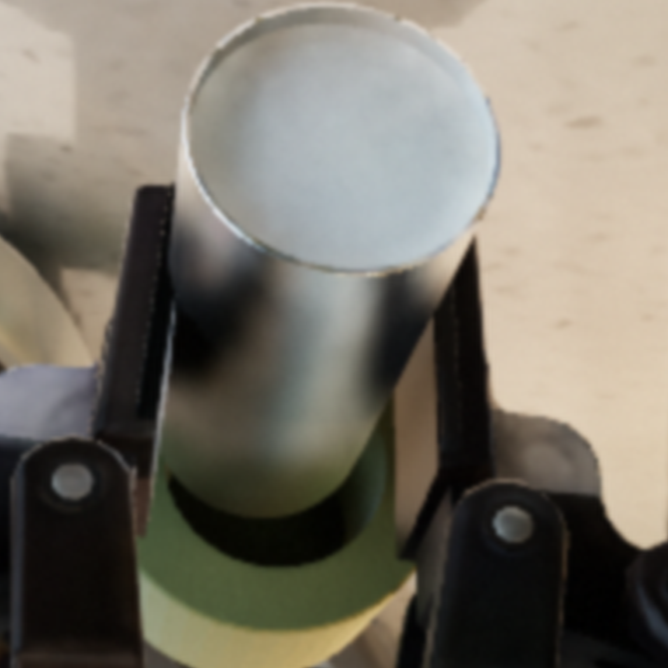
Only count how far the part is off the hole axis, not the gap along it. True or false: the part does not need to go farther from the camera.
True

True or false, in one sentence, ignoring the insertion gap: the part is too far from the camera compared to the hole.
True, it is too far from the camera.

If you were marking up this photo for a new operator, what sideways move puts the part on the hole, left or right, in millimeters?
Right, 4.4 mm
